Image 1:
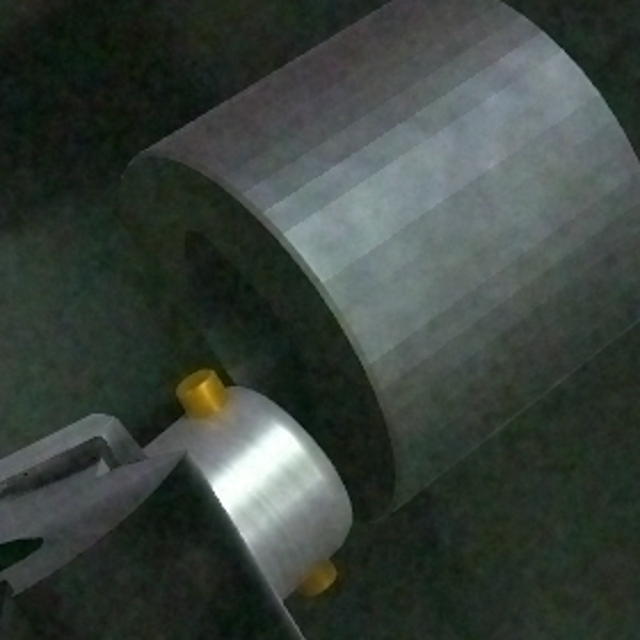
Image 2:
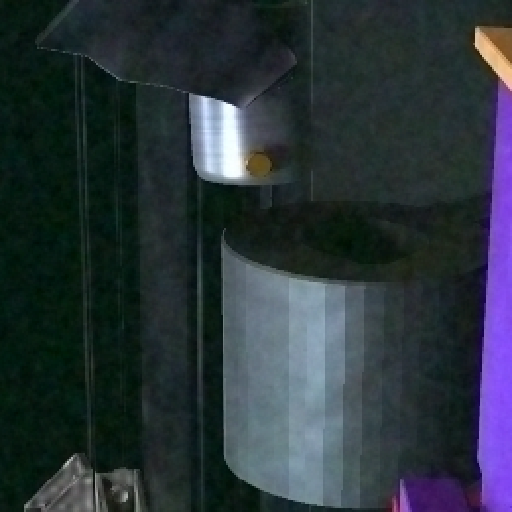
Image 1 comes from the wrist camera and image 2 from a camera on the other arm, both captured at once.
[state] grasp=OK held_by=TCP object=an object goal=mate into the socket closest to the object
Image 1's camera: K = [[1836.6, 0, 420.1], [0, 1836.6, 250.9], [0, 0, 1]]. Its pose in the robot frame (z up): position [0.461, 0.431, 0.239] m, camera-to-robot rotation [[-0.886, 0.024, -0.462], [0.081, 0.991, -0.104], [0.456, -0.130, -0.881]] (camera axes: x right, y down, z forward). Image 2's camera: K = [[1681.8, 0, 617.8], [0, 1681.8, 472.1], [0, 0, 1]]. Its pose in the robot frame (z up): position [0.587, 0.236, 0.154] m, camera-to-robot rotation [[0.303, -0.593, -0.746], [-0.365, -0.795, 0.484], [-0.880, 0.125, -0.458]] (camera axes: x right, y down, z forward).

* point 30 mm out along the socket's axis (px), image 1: (15, 505)
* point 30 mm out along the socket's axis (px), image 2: (368, 57)
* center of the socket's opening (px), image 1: (250, 344)
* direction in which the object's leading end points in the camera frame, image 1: [0.68, -0.57, 0.46]

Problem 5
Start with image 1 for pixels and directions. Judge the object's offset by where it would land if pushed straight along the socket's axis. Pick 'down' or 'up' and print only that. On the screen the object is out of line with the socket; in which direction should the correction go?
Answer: up
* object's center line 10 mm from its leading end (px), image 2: (251, 114)
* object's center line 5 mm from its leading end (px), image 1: (250, 491)
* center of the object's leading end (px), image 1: (287, 458)
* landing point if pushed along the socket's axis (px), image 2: (254, 228)
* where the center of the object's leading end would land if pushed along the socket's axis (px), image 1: (357, 407)
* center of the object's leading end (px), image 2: (254, 175)
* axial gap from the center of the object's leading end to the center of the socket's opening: 9 mm

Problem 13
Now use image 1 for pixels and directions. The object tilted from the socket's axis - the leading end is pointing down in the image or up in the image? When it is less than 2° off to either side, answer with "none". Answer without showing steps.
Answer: up

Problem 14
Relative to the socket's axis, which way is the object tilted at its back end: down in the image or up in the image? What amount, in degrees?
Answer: down, 5°

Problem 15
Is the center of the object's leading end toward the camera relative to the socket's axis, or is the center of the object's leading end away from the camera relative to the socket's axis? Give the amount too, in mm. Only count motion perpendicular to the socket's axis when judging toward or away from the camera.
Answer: toward, 14 mm

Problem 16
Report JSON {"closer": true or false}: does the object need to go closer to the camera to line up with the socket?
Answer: {"closer": false}
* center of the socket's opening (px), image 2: (364, 238)

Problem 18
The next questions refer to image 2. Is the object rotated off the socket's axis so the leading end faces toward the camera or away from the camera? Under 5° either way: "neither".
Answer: neither

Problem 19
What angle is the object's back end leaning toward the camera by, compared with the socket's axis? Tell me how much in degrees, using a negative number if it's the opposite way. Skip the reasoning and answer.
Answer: -4
